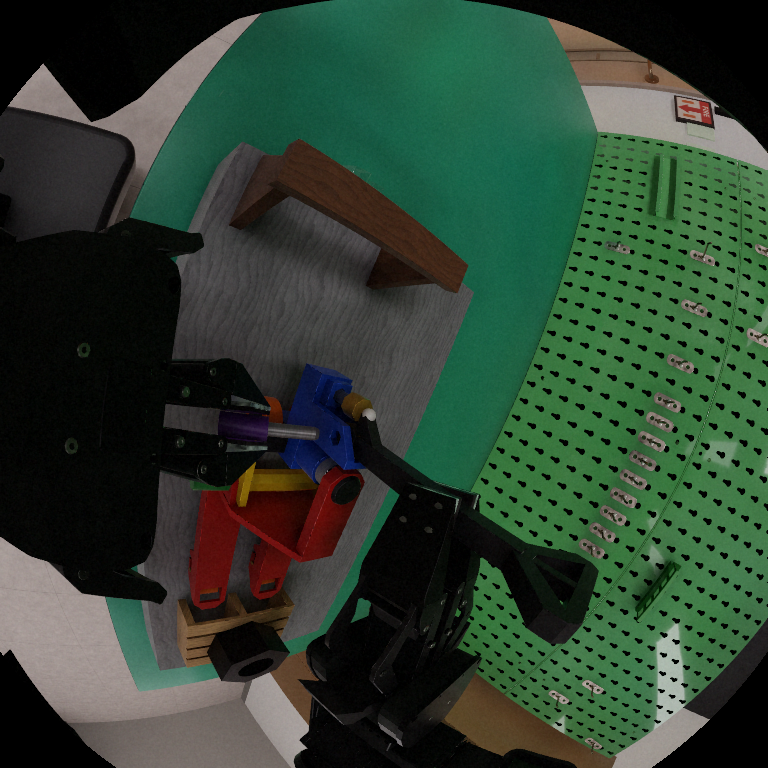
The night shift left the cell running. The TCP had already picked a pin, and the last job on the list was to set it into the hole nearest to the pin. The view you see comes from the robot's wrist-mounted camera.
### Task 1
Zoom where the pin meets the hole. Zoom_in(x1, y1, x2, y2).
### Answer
zoom_in(250, 400, 350, 500)
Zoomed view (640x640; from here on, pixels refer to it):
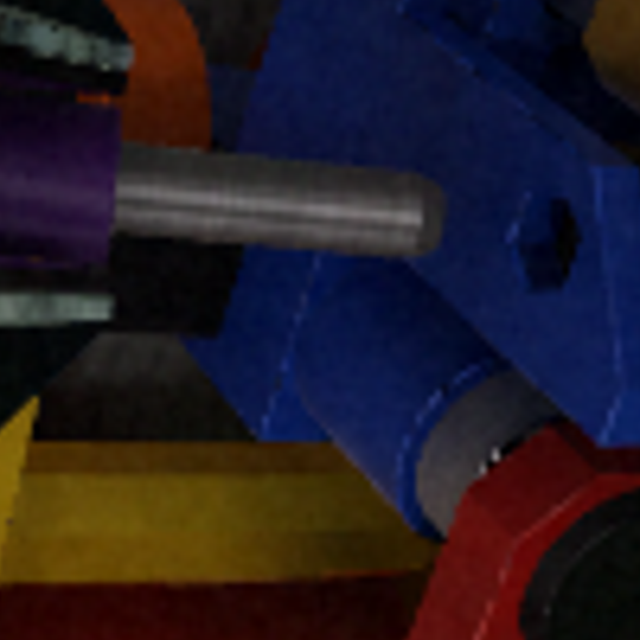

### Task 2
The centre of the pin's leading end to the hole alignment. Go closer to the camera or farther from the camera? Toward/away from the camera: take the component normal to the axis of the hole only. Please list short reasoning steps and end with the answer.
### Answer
Leading end at [437, 217], hole at [543, 240]
Gap along the axis ≈ 4.5 mm
Pushed straight in, it lands at [476, 220]
Its miss has a component of 68.0 px farther from the camera
Scale that way ≈ 6.64 px/mm
Offset = 68.0 / 6.64 = 10.2 mm
Answer: closer

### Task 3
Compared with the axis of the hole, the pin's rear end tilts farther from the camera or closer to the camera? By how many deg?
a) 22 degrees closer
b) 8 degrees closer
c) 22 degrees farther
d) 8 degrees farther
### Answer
c
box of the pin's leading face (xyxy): [428, 178, 446, 256]
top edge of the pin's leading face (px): [440, 178]
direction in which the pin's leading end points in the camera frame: [0.91, 0.13, 0.40]
